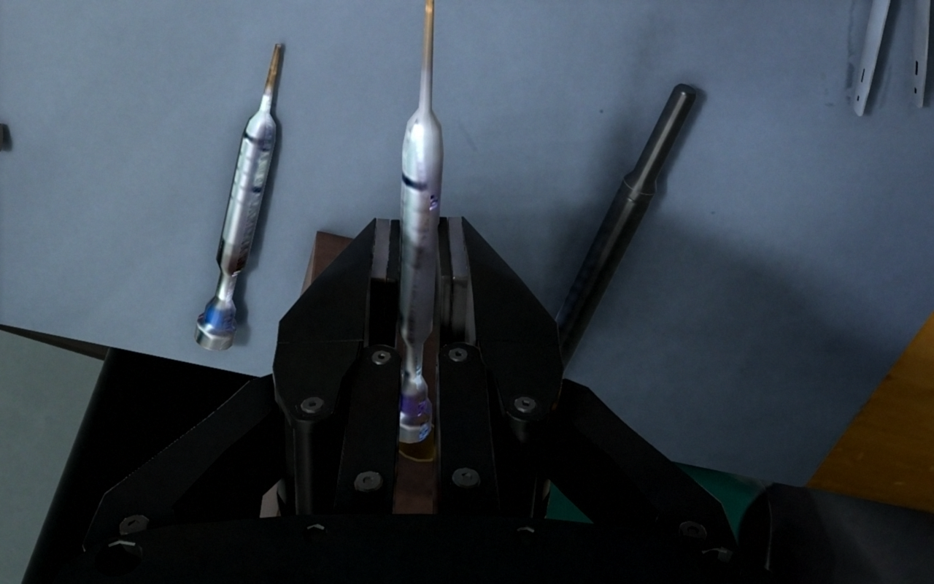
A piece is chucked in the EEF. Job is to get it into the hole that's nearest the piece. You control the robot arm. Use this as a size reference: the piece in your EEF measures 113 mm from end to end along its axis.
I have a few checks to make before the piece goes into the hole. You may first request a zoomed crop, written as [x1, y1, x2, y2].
[330, 270, 550, 490]
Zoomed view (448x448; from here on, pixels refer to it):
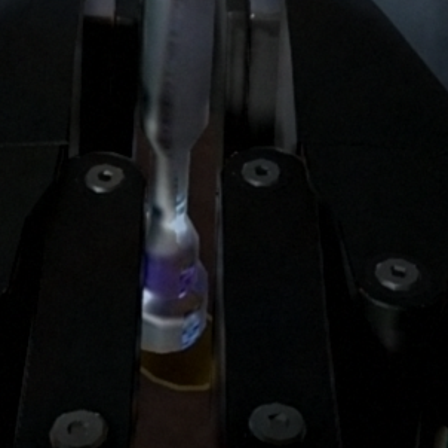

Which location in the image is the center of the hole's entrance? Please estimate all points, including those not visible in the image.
(178, 344)

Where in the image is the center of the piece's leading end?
(161, 317)

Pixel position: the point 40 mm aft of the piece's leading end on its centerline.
(172, 77)

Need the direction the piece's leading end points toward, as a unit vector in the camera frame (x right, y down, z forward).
[-0.07, 0.72, 0.69]

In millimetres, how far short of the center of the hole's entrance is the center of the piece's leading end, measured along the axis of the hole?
4 mm

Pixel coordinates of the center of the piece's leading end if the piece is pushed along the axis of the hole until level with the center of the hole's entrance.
(153, 338)

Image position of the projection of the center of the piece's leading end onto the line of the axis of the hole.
(186, 323)

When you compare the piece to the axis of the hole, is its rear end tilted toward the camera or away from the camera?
Toward

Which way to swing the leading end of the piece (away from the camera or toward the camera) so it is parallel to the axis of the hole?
Toward

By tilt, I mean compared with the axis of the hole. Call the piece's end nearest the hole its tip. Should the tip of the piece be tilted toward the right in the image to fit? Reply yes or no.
no

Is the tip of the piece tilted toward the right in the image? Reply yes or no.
yes

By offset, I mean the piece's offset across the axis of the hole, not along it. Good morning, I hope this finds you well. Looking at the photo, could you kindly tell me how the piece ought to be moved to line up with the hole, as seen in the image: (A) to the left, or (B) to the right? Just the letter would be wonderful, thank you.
B

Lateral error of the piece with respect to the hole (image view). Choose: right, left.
Left

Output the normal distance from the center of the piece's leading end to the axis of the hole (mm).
3 mm
